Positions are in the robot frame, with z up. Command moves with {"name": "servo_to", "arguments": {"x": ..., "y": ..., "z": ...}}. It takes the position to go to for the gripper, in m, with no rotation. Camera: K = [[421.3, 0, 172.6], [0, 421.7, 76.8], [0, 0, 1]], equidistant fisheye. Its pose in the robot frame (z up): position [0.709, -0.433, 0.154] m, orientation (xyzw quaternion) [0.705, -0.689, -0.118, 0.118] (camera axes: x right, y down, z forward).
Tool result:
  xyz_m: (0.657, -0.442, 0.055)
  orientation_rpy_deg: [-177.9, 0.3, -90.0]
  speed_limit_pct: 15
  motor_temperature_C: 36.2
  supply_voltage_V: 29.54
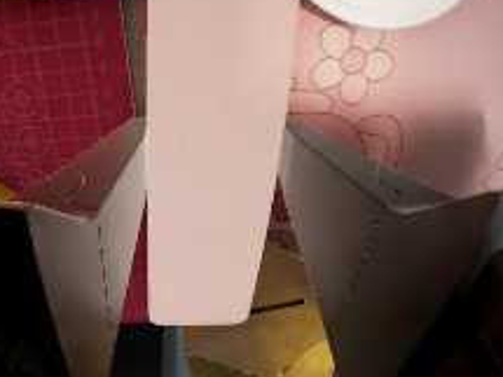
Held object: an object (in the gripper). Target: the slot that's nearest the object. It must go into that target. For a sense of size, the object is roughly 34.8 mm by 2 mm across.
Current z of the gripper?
0.055
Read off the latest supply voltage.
29.54 V
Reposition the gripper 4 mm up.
{"name": "servo_to", "arguments": {"x": 0.657, "y": -0.442, "z": 0.059}}
